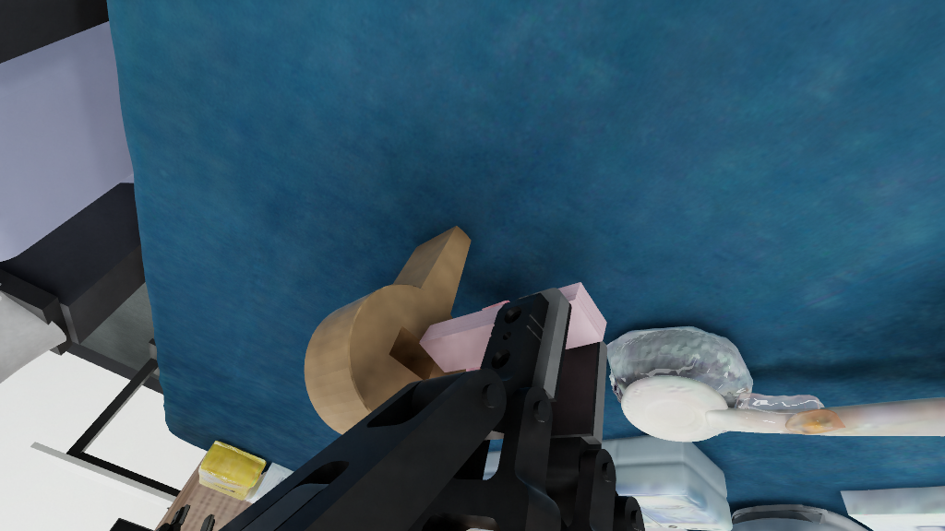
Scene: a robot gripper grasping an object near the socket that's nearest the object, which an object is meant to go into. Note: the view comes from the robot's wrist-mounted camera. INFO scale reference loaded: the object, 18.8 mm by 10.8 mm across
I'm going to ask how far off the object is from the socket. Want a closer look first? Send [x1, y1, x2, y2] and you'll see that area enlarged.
[340, 250, 520, 430]
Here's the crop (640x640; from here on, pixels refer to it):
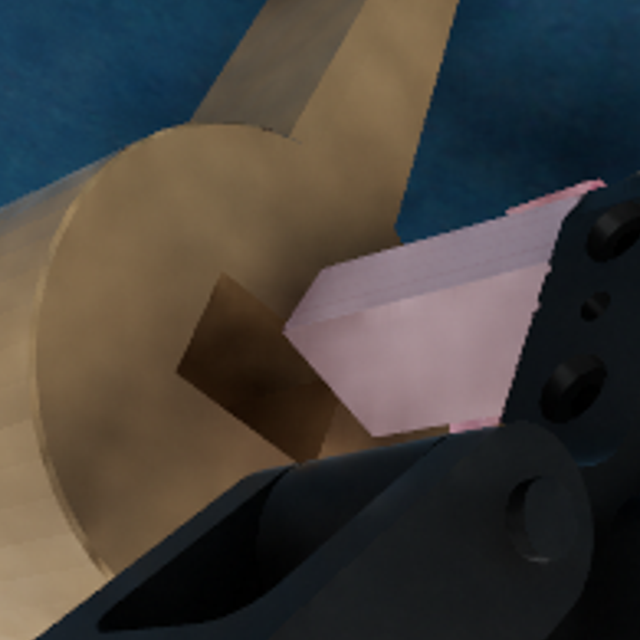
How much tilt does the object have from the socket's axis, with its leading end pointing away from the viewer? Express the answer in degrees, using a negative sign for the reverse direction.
0
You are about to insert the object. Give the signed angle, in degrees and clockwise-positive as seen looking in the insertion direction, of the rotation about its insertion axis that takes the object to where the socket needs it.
-10°
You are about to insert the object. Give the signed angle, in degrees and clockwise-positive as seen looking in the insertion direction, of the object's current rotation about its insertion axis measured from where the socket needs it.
+10°
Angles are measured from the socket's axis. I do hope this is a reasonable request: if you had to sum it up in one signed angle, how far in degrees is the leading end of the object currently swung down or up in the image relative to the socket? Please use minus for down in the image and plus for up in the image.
+2°
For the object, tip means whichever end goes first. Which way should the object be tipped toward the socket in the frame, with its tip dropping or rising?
dropping
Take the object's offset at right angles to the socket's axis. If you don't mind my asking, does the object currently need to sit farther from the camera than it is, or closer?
closer
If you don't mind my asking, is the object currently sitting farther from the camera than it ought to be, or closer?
farther
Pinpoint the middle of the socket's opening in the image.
(267, 372)
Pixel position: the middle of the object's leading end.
(347, 352)
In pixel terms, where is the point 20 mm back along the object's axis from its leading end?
(464, 325)
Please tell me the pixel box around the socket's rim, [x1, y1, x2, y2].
[175, 270, 349, 474]
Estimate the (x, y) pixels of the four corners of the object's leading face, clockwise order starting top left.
(322, 268), (409, 372), (373, 437), (281, 331)
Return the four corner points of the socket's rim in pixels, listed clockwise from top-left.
(222, 270), (349, 371), (311, 474), (175, 372)
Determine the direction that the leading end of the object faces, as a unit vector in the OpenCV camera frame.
[-0.73, 0.28, 0.62]
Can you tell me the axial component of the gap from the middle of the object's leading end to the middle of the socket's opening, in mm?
2.8 mm
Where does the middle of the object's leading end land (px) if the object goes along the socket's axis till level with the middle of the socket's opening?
(333, 356)
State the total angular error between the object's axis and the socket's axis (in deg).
2°
